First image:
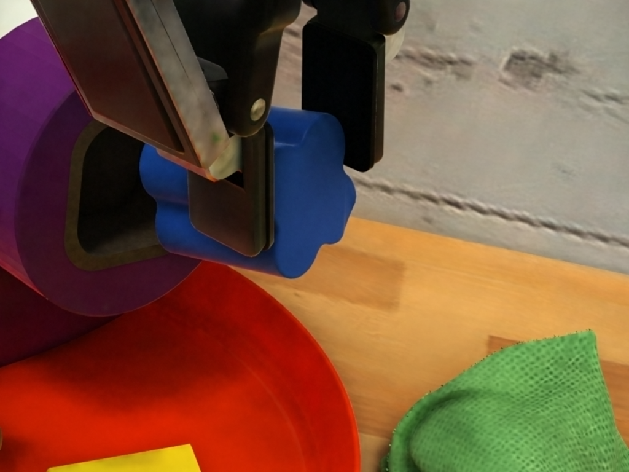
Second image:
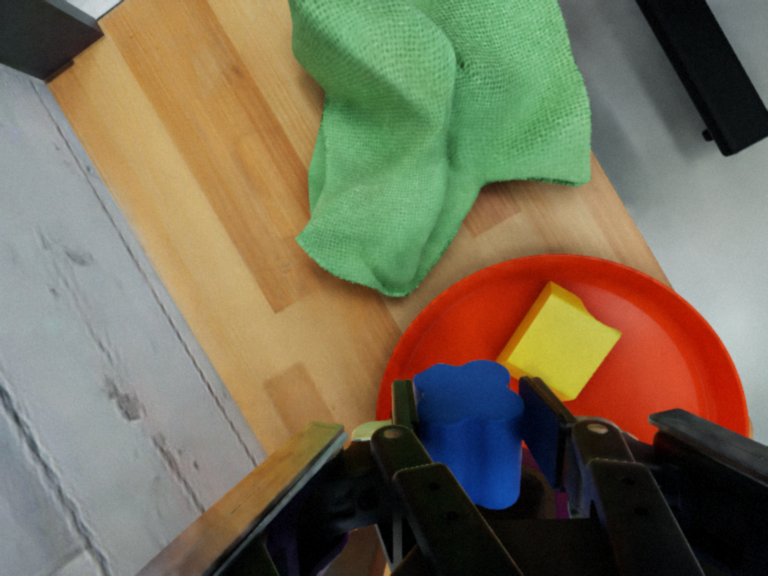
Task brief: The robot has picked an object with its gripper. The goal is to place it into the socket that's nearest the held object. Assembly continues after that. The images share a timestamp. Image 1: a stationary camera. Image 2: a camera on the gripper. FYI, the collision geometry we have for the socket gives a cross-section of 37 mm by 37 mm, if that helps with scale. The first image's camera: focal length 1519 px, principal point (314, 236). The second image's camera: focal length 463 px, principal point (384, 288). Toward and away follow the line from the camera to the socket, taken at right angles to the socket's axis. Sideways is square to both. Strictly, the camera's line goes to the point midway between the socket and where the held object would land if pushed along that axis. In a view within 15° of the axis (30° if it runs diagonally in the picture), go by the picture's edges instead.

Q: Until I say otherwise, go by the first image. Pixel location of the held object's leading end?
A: (190, 174)
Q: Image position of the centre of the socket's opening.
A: (138, 185)
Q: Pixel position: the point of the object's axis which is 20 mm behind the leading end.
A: (249, 185)
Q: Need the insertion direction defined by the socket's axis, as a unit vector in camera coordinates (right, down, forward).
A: [-0.68, -0.37, 0.64]
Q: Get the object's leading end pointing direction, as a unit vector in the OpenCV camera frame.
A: [-0.80, -0.16, 0.58]
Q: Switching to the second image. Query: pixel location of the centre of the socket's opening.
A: (496, 490)
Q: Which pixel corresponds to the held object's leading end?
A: (466, 473)
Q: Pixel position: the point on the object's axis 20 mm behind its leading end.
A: (465, 432)
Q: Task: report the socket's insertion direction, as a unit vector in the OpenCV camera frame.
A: [-0.13, 0.95, 0.28]
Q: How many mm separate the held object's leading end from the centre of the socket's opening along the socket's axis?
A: 5.8 mm
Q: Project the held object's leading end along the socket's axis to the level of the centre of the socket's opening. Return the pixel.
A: (463, 485)
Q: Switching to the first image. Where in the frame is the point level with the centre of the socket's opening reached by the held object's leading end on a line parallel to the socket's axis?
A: (177, 167)
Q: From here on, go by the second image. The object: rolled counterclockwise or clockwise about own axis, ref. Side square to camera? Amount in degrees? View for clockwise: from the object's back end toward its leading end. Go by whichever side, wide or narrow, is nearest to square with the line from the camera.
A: 10 degrees counterclockwise
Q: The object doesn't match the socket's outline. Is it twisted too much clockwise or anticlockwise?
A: anticlockwise
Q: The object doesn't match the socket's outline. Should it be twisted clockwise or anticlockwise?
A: clockwise
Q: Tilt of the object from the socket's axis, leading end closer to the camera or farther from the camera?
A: Farther
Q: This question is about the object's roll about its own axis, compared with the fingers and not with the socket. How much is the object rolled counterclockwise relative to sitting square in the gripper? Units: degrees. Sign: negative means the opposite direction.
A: 1
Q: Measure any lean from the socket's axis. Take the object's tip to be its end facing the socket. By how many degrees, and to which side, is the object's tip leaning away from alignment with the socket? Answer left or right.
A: 9 degrees, right
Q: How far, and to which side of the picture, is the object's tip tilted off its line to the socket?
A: 9° to the right
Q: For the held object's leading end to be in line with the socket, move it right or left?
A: Right
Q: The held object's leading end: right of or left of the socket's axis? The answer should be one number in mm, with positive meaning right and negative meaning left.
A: -12.4
